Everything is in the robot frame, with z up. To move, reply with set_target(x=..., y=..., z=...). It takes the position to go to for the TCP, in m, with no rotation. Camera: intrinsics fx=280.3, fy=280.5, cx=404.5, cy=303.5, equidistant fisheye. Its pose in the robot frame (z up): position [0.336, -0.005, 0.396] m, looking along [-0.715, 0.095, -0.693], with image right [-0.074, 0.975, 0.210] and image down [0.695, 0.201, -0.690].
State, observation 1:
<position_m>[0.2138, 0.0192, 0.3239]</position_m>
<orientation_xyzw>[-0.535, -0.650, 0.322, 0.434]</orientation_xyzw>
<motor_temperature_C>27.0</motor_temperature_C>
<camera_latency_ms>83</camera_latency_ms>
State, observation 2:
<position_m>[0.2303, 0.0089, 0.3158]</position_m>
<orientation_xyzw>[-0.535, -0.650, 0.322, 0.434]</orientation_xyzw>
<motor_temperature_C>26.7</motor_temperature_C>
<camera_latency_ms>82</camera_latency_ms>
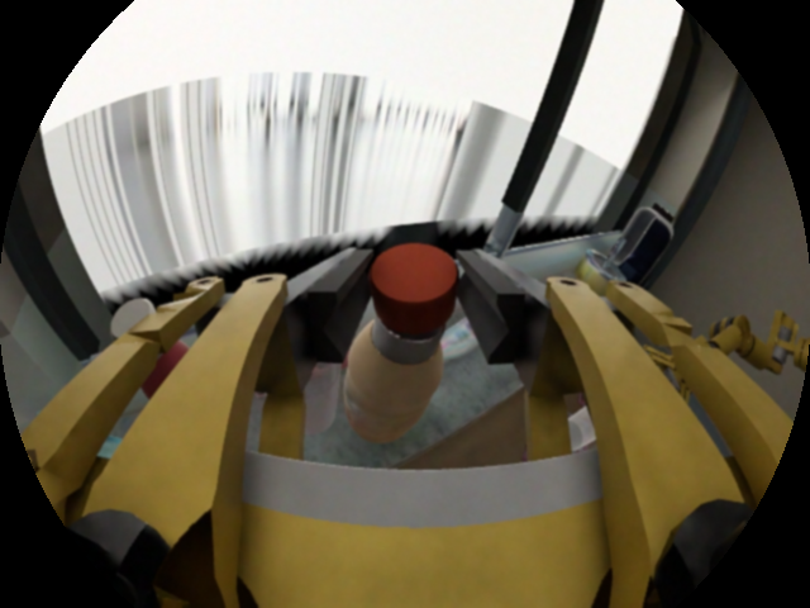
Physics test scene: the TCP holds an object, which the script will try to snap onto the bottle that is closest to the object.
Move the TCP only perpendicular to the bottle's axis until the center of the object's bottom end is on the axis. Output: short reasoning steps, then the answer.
Now at [0.2303, 0.0089, 0.3158]
Move by [0.0040, 0.0007, 0.0000]
x: 0.2303 + 0.0040 = 0.2343
y: 0.0089 + 0.0007 = 0.0096
z: 0.3158 + 0.0000 = 0.3158
Final answer: set_target(x=0.2343, y=0.0096, z=0.3158)
